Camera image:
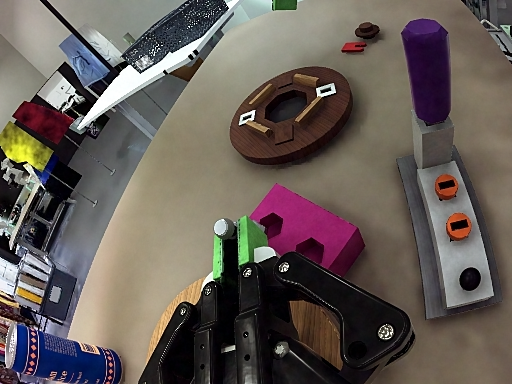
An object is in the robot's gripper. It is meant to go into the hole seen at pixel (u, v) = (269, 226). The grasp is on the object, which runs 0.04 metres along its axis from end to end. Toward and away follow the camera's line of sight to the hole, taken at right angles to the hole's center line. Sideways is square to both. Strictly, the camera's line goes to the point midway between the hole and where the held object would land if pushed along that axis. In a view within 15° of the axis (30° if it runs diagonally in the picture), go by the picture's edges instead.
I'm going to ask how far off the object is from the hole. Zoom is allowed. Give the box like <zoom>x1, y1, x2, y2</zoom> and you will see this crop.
<zoom>170, 160, 310, 300</zoom>
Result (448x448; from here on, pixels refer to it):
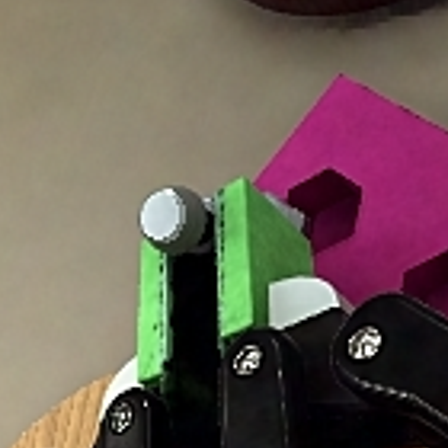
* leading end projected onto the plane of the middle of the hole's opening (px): [307, 273]

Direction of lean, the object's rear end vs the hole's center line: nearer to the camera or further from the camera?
nearer

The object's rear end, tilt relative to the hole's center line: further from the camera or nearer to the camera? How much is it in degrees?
nearer, 12°
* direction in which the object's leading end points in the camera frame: [0.46, 0.27, 0.85]

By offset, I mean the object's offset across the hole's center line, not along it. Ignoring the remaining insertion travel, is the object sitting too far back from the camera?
No.

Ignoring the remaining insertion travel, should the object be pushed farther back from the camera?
Yes.

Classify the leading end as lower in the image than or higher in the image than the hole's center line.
lower

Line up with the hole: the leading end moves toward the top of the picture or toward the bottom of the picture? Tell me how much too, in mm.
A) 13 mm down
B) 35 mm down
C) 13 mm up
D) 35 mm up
C

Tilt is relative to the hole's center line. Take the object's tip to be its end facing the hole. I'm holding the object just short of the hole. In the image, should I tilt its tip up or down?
Down

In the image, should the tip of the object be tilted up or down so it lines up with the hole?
down
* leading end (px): [271, 245]
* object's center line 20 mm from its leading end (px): [221, 232]
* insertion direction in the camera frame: [0.49, 0.51, 0.71]
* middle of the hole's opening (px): [319, 211]
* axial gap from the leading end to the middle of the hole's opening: 16 mm
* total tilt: 16°
